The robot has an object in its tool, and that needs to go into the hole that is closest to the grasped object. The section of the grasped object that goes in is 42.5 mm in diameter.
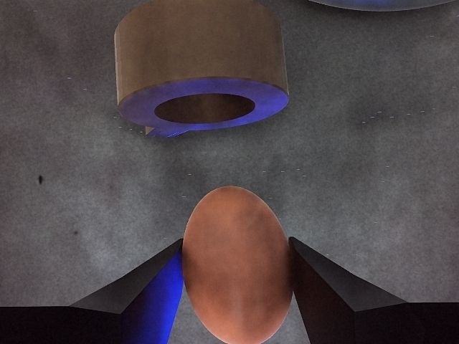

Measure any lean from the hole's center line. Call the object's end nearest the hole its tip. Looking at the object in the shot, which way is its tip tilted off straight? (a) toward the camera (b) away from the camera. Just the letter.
b
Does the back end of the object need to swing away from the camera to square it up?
Yes
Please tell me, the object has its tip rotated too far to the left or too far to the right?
Too far to the left.
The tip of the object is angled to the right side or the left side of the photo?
It is angled to the left side.
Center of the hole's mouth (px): (205, 110)
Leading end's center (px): (224, 188)
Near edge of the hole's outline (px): (202, 93)
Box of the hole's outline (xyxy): [154, 93, 255, 123]
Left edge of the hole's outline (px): (155, 114)
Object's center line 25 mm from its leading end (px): (234, 246)
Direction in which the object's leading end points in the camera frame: [-0.17, -0.92, 0.35]
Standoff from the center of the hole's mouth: 34.8 mm
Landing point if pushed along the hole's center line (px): (218, 109)
